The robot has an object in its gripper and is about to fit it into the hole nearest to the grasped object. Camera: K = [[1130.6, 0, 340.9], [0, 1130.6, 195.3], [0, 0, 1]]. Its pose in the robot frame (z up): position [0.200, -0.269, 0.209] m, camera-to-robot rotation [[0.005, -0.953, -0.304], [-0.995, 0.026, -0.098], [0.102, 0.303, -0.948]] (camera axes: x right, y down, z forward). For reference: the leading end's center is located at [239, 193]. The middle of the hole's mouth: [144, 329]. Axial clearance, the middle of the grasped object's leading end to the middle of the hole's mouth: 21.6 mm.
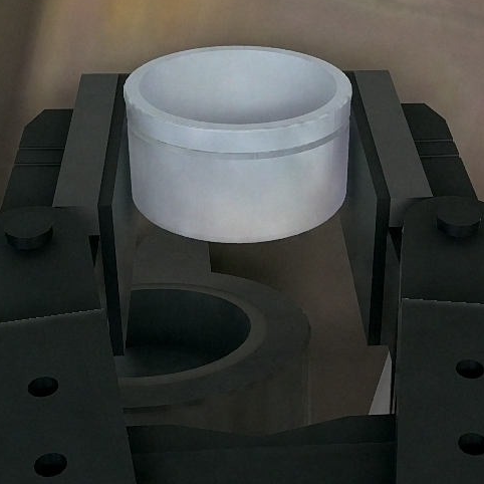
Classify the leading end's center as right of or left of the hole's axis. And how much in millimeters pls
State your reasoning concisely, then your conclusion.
Leading end at [239, 193], hole at [144, 329]
Gap along the axis ≈ 21.6 mm
Pushed straight in, it lands at [243, 333]
Its miss has a component of 97.9 px right
Scale that way ≈ 6.81 px/mm
Offset = 97.9 / 6.81 = 14.4 mm
Answer: right, 14.4 mm
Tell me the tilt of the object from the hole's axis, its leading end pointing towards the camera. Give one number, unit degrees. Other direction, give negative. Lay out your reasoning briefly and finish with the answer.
If it were straight, the object would be seen about 72° from end-on
It's seen about 63° from end-on
Its rear end leans 72 - 63 = 9° towards the camera, so its leading end points away from the camera
Answer: -9
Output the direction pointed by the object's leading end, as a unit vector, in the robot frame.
[-0.99, 0.01, -0.17]
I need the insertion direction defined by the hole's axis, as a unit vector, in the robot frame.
[-1.00, 0.00, 0.00]
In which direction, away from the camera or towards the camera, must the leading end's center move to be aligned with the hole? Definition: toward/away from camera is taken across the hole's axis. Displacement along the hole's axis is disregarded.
away
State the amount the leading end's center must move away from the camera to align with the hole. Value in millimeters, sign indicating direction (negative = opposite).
+3.4
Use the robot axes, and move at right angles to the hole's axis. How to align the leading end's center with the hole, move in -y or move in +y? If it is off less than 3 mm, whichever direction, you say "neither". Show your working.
Move right ≈ -14.4 mm, along [0.00, -1.00, -0.04]
Move away from the camera ≈ 3.4 mm, along [0.00, 0.04, -1.00]
y: -14.4 × -1.0 + 3.4 × 0.04 = 14.5 mm
Answer: +y
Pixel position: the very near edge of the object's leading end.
[246, 247]
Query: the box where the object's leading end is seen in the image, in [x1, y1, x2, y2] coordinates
[131, 148, 346, 247]
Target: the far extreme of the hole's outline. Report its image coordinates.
[147, 289]
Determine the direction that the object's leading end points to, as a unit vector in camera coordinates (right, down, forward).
[-0.03, 0.89, 0.46]
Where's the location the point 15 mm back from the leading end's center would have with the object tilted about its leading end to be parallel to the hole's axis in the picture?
[237, 90]
